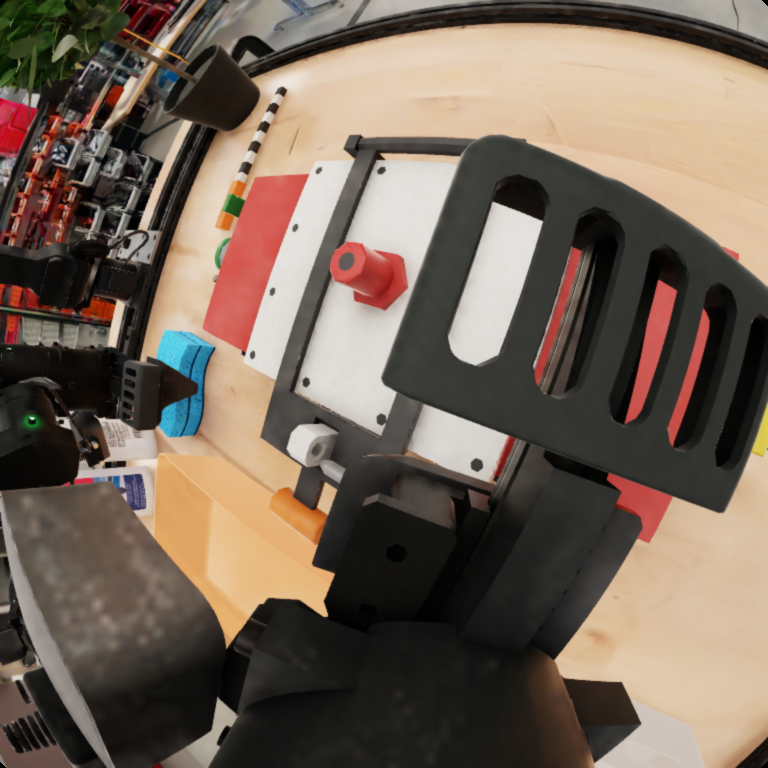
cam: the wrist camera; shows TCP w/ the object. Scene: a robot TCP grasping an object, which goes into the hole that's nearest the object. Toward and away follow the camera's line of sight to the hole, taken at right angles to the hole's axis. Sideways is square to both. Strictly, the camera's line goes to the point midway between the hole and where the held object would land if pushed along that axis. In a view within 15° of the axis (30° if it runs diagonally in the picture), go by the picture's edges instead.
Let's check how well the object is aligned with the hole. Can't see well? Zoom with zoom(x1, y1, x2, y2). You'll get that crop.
zoom(250, 420, 350, 520)
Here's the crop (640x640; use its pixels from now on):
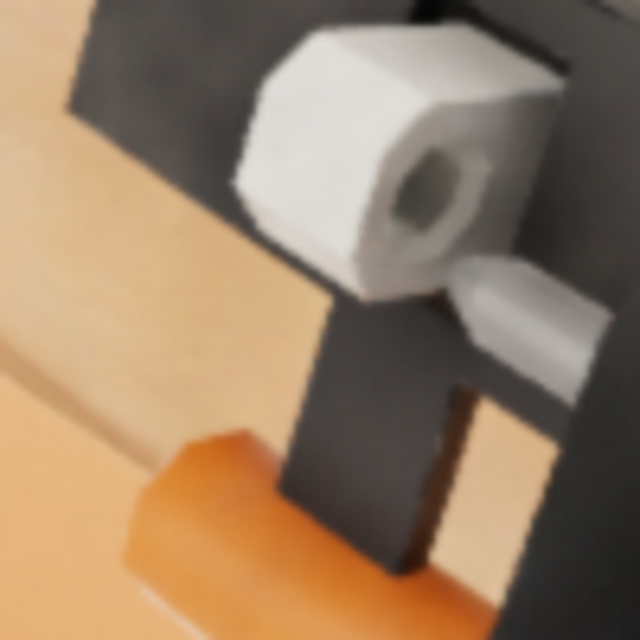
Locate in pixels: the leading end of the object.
(456, 274)
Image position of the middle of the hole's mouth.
(437, 198)
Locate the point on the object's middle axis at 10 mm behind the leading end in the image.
(564, 341)
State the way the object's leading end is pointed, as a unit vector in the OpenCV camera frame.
[-0.80, -0.34, 0.49]
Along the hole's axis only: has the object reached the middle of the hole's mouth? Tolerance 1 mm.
no
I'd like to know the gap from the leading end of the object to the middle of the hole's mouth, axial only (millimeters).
5.7
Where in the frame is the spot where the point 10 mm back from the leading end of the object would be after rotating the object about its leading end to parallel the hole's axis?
(565, 341)
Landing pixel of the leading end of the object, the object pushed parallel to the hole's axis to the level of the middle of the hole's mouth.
(397, 237)
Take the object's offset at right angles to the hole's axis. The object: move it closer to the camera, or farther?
Farther
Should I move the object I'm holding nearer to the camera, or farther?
I should move it farther.
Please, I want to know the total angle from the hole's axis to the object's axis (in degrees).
1
